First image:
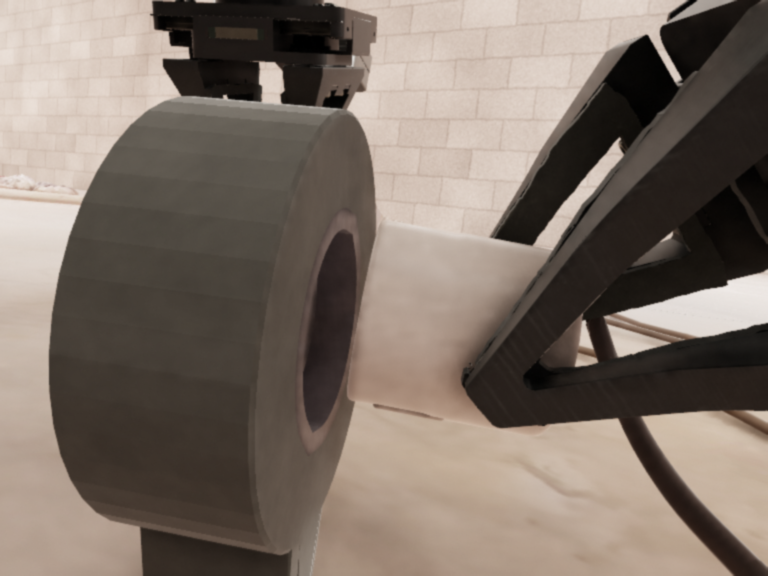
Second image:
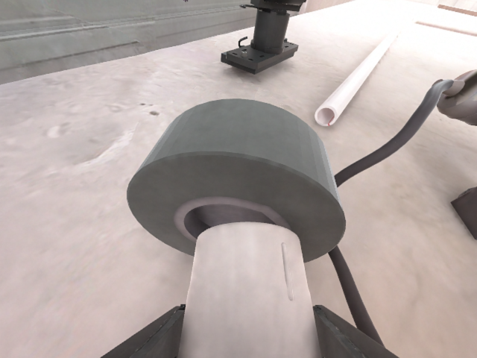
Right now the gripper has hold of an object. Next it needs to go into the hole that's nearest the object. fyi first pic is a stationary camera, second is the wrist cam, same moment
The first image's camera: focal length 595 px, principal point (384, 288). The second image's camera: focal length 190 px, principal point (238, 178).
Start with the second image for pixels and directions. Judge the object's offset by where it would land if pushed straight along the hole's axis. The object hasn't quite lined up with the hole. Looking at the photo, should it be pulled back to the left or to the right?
It should be pulled back to the left.
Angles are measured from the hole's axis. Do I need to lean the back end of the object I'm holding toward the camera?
Yes.
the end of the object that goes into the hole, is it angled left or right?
left
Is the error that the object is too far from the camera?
No
